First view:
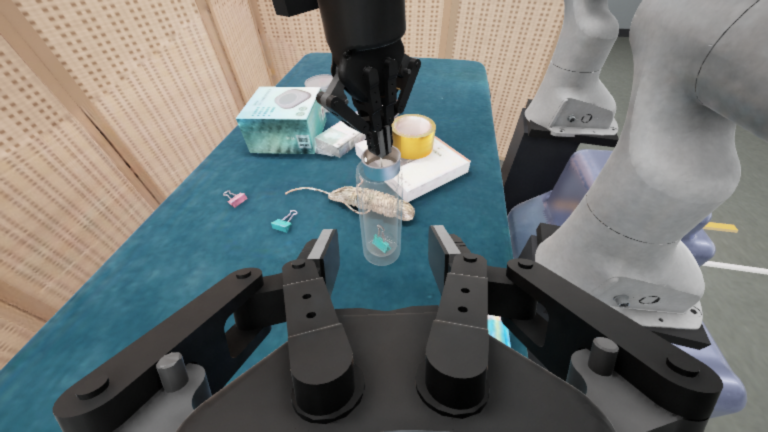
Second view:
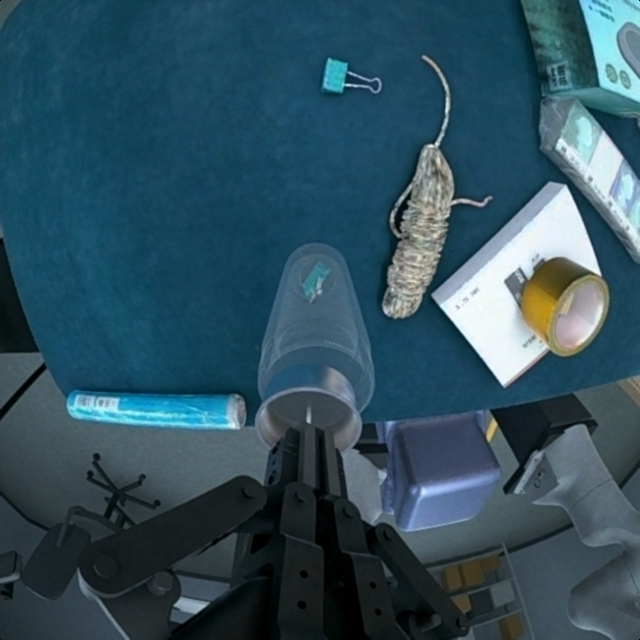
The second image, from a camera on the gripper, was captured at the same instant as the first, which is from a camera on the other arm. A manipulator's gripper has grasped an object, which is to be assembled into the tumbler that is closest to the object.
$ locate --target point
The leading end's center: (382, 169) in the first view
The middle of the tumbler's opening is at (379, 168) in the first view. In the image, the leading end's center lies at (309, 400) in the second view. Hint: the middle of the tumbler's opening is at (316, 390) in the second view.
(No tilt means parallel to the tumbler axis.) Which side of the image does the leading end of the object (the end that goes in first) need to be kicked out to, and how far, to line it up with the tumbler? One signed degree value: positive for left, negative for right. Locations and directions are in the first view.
3°
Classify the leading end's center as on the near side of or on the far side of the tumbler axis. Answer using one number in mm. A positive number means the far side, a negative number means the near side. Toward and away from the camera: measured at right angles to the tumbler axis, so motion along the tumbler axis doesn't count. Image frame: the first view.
-5
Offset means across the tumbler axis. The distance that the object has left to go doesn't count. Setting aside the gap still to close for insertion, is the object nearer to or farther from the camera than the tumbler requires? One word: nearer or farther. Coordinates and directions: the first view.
nearer
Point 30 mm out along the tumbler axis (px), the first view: (378, 149)
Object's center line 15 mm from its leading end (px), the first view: (381, 160)
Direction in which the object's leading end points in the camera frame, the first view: [0.07, 0.68, 0.73]
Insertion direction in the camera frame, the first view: [0.02, 0.68, 0.74]
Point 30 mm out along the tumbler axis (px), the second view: (316, 433)
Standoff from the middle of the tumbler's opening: 3 mm
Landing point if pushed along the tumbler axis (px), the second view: (309, 397)
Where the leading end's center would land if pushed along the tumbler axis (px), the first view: (382, 171)
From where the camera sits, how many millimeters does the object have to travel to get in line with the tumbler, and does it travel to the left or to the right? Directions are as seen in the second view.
4 mm, to the right
